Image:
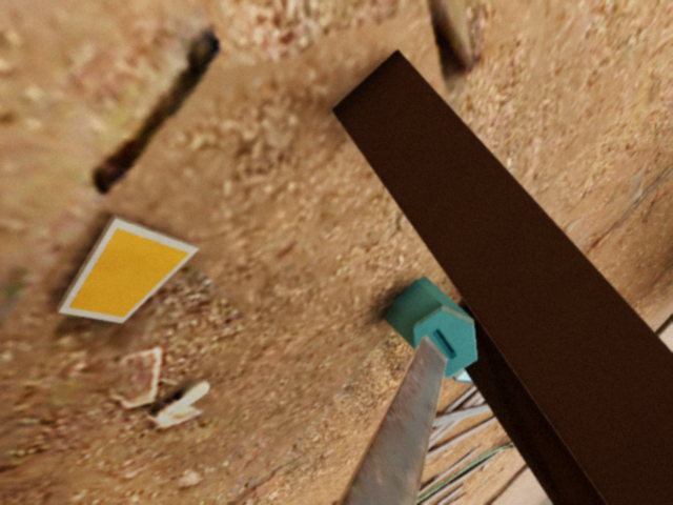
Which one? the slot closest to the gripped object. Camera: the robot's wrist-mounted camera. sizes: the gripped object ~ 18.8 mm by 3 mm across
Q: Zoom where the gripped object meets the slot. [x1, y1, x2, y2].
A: [390, 270, 500, 380]
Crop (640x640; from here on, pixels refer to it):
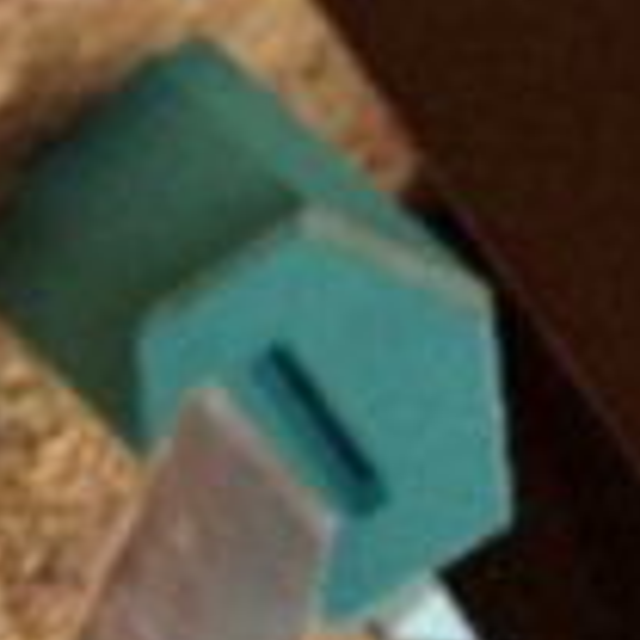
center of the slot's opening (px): [319, 430]
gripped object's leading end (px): [262, 454]
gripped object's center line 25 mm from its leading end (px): [243, 510]
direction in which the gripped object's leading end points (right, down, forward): [0.25, -0.03, 0.97]
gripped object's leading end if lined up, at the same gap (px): [307, 487]
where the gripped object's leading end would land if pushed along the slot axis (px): [277, 401]

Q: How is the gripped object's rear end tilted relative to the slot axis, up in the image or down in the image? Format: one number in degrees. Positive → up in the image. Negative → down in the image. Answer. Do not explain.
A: 1

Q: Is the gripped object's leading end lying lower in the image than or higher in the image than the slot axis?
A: higher

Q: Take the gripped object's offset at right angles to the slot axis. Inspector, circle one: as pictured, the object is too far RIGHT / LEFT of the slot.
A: Left

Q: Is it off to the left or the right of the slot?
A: left

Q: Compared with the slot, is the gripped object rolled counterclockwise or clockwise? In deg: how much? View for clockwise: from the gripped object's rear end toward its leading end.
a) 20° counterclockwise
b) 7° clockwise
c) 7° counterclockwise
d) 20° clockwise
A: c

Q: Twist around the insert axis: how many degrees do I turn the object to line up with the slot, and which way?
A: 7°, clockwise
